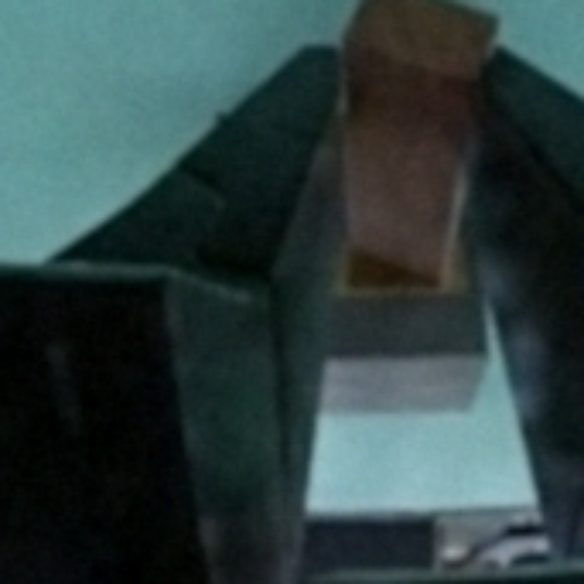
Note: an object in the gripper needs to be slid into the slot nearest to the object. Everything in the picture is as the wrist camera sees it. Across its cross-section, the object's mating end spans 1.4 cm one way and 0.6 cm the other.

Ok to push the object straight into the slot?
No. Roll the object 23° counterclockwise, as seen from its back end. Then guide it straight in.

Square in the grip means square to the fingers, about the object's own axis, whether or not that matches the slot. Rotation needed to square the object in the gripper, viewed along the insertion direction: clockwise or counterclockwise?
Counterclockwise

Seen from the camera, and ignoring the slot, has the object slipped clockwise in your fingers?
Yes

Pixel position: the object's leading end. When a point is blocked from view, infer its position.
(399, 254)

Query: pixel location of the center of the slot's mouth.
(398, 264)

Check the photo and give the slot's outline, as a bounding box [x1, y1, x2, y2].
[343, 239, 453, 289]

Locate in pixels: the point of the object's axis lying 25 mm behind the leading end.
(407, 169)

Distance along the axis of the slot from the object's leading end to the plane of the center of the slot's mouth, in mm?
4.3 mm

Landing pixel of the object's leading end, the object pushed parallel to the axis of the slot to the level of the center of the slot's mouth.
(398, 266)
